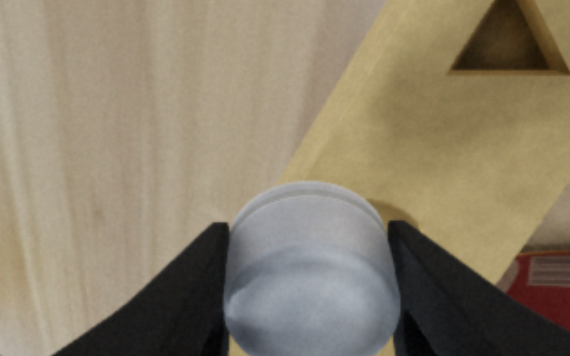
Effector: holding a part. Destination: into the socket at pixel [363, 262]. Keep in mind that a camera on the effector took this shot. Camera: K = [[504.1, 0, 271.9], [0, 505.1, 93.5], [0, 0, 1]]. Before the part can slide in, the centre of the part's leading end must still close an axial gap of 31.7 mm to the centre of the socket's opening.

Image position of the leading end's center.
[307, 248]
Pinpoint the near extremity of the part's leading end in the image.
[291, 181]
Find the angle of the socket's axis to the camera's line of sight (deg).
30 degrees
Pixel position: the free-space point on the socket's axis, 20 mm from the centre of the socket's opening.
[376, 309]
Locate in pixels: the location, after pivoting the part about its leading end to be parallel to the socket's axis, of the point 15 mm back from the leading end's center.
[310, 294]
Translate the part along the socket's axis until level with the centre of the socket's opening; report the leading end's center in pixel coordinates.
[303, 186]
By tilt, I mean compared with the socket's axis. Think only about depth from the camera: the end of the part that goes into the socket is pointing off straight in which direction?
Toward the camera
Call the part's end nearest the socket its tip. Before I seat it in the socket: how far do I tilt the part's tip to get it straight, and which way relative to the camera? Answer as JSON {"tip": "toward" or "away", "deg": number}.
{"tip": "away", "deg": 13}
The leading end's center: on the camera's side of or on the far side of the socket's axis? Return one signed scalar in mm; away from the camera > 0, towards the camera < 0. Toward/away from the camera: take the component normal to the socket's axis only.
-22.6
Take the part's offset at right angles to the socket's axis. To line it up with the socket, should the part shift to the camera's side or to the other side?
the other side
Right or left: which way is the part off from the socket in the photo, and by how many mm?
Left, 11.4 mm
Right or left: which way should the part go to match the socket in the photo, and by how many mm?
Right, 11.4 mm
